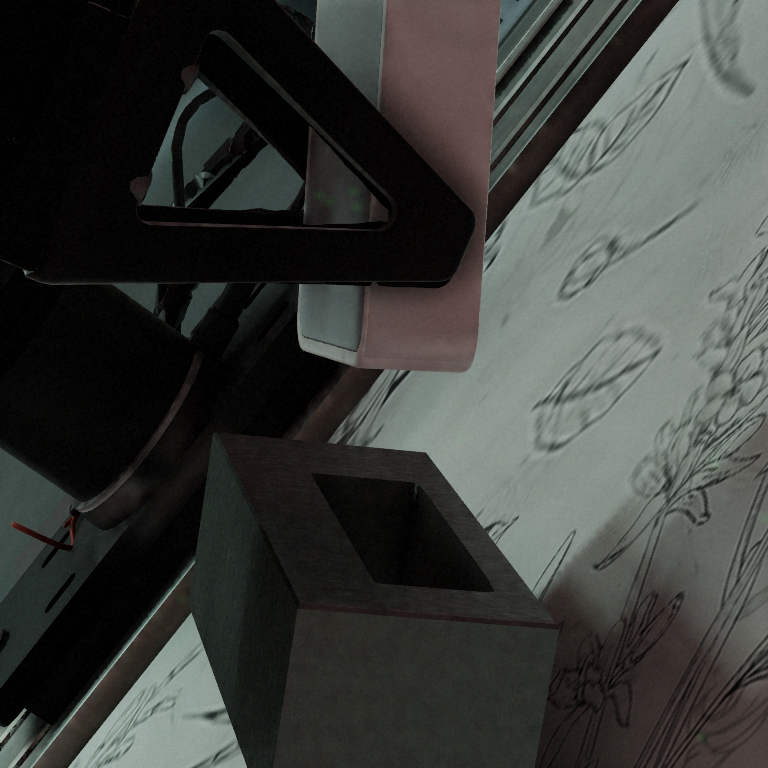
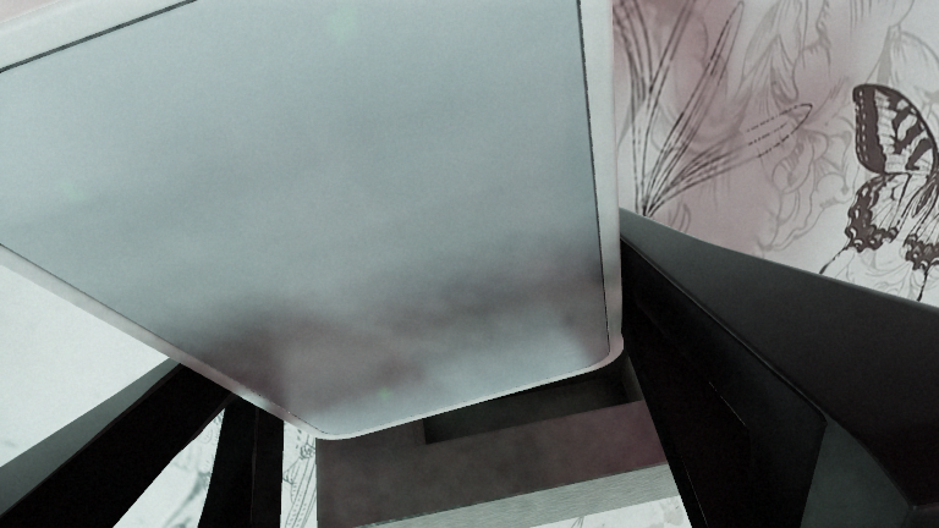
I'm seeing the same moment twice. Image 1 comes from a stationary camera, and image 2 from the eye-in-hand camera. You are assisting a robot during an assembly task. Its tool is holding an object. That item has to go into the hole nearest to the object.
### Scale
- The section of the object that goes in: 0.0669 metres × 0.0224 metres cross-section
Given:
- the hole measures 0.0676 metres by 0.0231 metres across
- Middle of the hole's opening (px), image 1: (398, 529)
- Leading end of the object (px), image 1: (380, 361)
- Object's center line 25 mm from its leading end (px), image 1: (387, 234)
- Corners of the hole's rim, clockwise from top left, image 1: (310, 472), (418, 482), (498, 593), (374, 583)
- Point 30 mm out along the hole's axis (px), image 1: (422, 379)
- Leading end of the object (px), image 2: (462, 359)
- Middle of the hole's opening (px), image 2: (532, 380)
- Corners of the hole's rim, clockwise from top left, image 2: (404, 366), (638, 320), (669, 394), (415, 446)
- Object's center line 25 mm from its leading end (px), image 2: (429, 311)
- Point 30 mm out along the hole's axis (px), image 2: (536, 323)
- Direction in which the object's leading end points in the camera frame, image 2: [0.24, 0.50, 0.83]
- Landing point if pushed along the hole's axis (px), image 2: (470, 408)
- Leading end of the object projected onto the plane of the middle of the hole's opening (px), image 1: (358, 499)
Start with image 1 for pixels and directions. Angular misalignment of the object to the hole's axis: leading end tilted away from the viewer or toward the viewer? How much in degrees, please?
9.6° toward
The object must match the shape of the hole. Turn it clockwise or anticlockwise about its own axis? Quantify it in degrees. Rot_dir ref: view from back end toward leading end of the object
0.1° clockwise
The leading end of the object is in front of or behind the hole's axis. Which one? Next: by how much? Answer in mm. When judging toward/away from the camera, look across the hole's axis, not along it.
16.4 mm behind
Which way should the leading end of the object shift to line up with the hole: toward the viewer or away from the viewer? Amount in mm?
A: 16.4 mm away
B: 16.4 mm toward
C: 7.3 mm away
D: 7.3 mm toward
B
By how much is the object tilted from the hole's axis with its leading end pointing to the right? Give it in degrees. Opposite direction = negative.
5.7
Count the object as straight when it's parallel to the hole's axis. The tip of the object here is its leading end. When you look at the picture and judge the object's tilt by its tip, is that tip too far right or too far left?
The tip is too far right.
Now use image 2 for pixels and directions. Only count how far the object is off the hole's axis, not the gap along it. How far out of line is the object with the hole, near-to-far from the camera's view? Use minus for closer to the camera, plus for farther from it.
-7.5 mm
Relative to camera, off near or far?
Near
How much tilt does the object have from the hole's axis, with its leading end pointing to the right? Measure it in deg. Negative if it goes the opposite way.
10.0
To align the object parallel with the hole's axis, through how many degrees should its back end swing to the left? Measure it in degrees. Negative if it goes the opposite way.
-10.0
